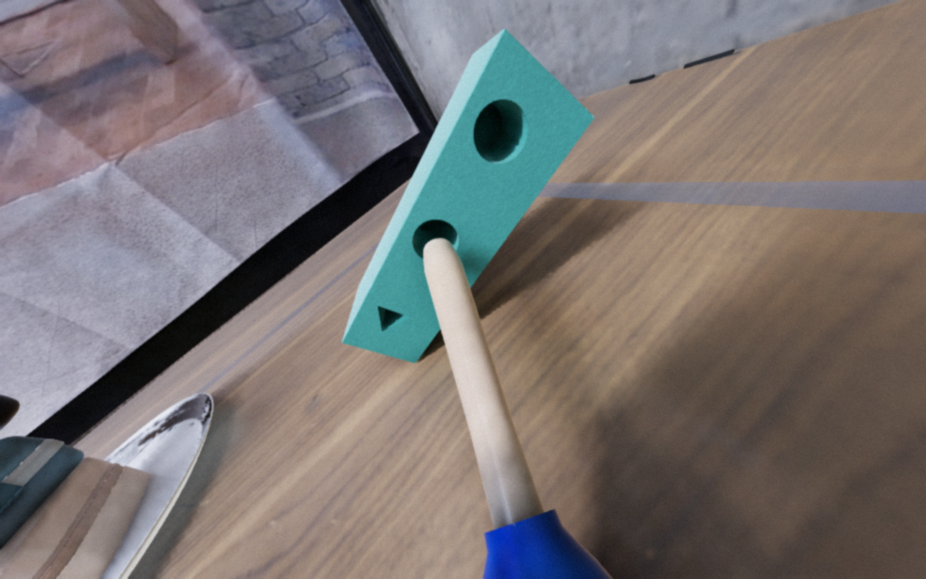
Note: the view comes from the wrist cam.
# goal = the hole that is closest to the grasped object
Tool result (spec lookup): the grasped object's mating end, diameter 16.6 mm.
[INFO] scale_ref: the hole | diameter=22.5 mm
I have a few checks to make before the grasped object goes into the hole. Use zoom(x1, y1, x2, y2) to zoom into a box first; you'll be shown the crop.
zoom(340, 200, 510, 370)
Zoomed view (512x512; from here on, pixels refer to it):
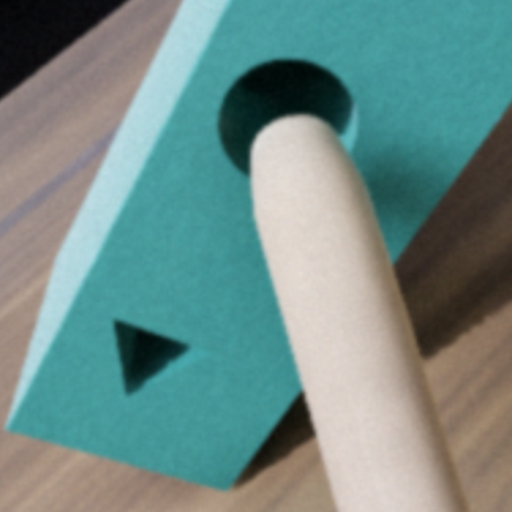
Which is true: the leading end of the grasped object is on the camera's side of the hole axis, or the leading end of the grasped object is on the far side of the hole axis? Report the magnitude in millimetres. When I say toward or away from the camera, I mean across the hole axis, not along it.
0.1 mm to the far side
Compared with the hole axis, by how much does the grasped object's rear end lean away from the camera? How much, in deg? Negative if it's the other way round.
13
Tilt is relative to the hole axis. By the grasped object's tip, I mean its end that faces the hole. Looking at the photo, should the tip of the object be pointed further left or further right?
It should be pointed further right.
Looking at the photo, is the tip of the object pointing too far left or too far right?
It's pointing too far left.
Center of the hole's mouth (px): (288, 126)
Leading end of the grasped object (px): (292, 142)
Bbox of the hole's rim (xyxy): [218, 59, 357, 187]
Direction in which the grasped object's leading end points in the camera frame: [-0.25, -0.72, 0.64]
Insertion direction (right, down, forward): [-0.15, -0.57, 0.81]
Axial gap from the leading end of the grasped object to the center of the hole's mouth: 6.0 mm
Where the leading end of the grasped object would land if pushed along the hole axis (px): (290, 126)
